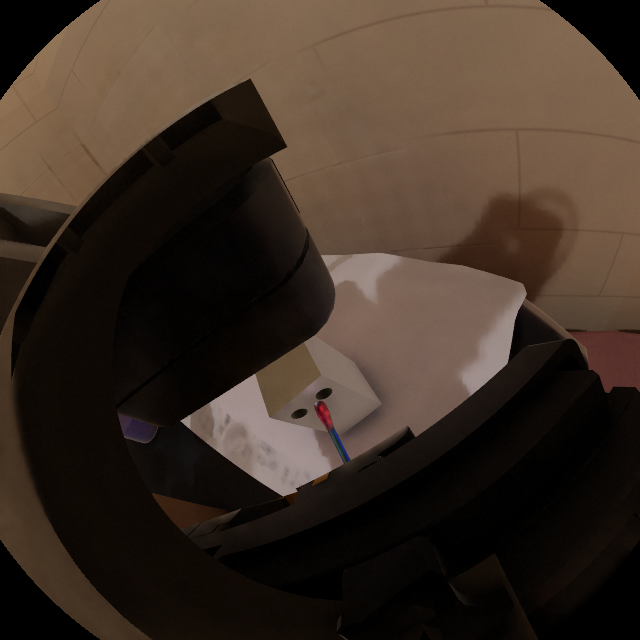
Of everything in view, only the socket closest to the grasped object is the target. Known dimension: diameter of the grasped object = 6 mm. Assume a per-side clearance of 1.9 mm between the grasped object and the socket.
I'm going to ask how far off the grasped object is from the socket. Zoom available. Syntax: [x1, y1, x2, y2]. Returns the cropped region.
[260, 370, 360, 470]
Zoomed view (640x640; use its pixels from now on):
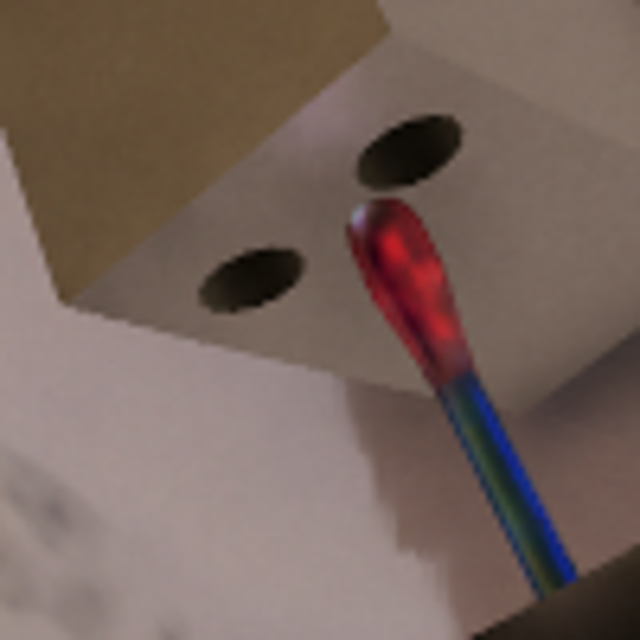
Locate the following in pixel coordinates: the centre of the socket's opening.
(409,153)
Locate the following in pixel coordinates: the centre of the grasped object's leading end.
(370,204)
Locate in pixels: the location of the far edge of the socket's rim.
(422,180)
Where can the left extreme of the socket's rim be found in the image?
(356,180)
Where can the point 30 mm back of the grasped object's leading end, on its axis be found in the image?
(526,524)
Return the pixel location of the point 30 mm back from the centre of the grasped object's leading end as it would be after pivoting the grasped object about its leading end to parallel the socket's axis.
(532,524)
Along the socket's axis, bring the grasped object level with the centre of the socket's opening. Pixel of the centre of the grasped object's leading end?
(351,164)
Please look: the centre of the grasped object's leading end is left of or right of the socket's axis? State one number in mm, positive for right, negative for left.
-4.6
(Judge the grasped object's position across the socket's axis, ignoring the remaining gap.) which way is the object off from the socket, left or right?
left
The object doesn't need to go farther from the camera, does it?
Yes, it does.
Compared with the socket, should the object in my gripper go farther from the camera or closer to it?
It should go farther from the camera.
